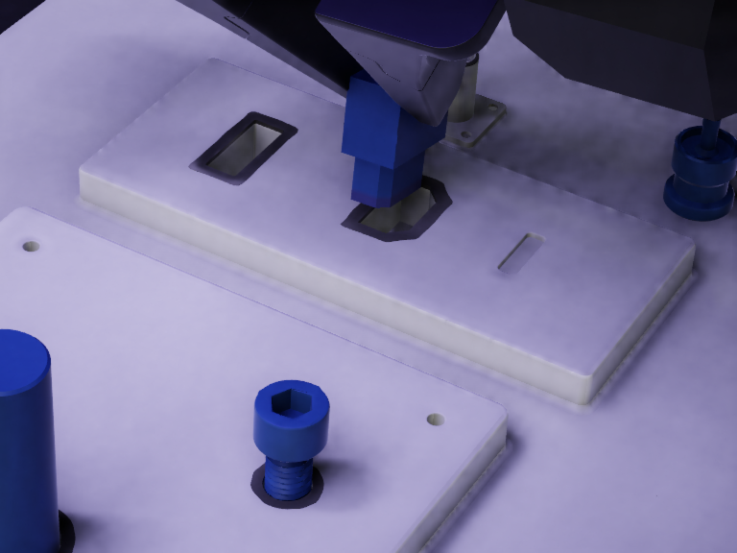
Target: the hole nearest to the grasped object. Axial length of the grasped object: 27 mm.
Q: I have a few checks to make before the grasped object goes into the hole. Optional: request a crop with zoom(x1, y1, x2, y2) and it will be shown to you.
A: zoom(300, 80, 490, 270)
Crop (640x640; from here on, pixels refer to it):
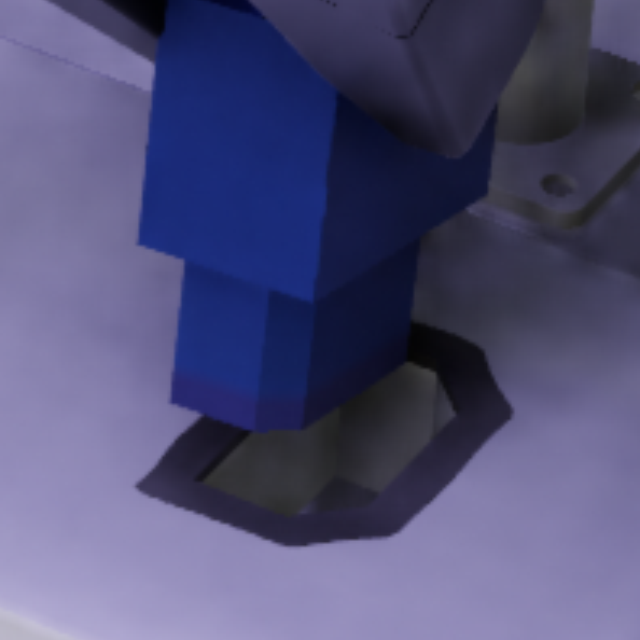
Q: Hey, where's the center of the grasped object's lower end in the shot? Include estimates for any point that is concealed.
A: [296, 377]
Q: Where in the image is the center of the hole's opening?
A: [342, 427]
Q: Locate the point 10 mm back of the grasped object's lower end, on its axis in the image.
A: [313, 225]
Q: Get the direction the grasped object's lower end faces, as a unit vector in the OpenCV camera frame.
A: [-0.09, 0.89, 0.45]
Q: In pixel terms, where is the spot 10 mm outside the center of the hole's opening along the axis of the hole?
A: [352, 293]
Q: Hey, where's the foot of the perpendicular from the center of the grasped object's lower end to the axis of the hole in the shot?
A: [345, 388]
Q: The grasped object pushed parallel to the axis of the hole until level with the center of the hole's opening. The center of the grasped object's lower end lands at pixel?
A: [293, 416]
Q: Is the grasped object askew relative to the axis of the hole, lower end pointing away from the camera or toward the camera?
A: Toward
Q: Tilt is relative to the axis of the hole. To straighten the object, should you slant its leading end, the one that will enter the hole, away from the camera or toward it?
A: away
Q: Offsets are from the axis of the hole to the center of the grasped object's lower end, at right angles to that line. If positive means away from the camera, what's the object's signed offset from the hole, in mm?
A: +0.7 mm
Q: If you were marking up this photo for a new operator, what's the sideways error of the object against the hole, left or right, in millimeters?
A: Left, 2.9 mm
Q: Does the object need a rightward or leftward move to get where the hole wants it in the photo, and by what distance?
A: Rightward, 2.9 mm
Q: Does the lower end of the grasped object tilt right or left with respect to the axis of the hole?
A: Left
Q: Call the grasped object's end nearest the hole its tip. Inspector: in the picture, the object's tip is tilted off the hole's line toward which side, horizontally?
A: Left
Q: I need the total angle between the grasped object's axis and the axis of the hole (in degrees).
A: 13
